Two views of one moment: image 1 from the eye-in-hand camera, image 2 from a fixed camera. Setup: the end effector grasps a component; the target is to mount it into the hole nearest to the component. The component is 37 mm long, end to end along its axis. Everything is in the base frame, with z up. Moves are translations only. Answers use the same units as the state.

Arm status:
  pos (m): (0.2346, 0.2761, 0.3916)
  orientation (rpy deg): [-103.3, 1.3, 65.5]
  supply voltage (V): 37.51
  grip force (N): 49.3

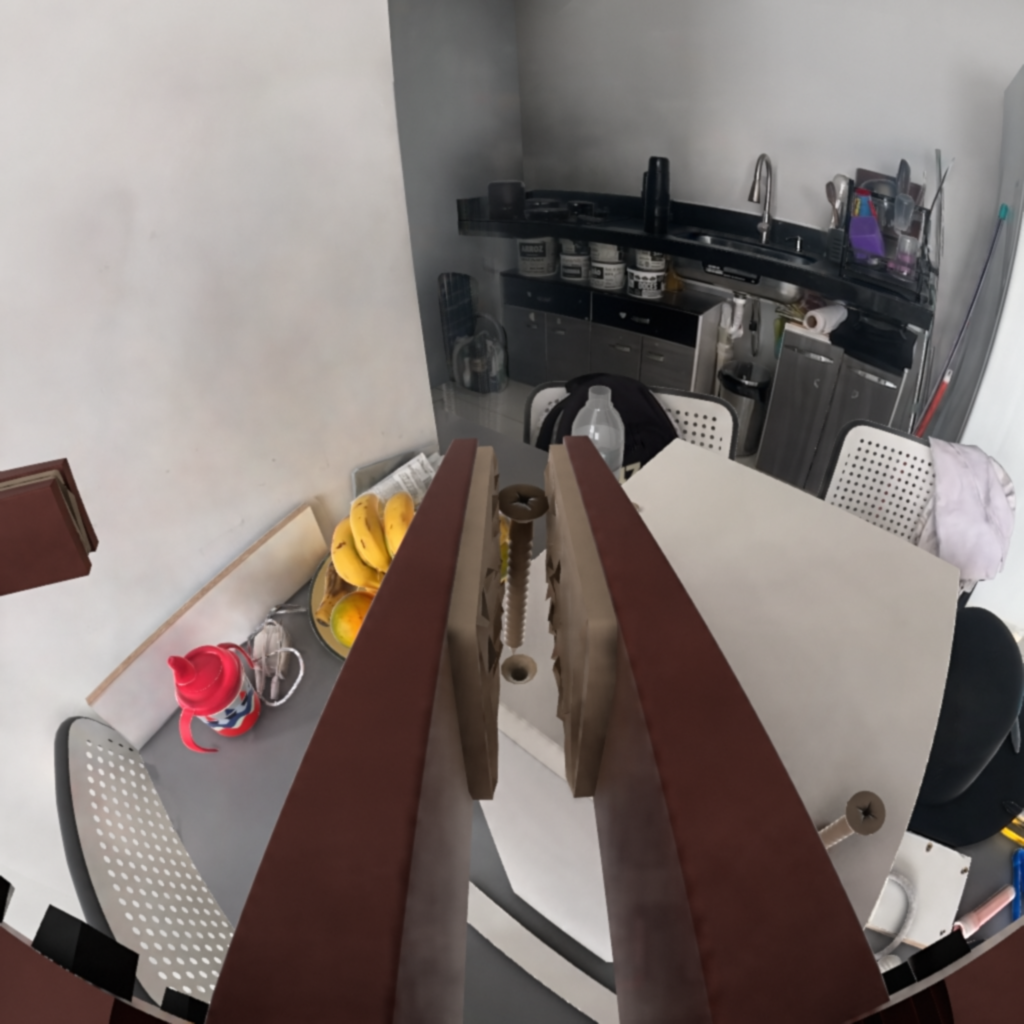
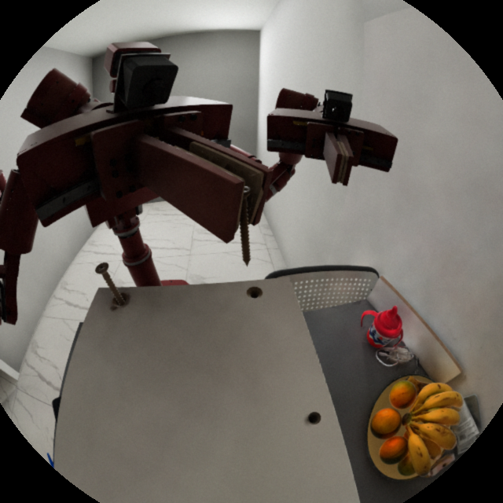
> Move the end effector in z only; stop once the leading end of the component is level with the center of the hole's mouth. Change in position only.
(0.0000, 0.0000, -0.0130)
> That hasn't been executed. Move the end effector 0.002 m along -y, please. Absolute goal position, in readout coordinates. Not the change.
(0.2346, 0.2741, 0.3916)
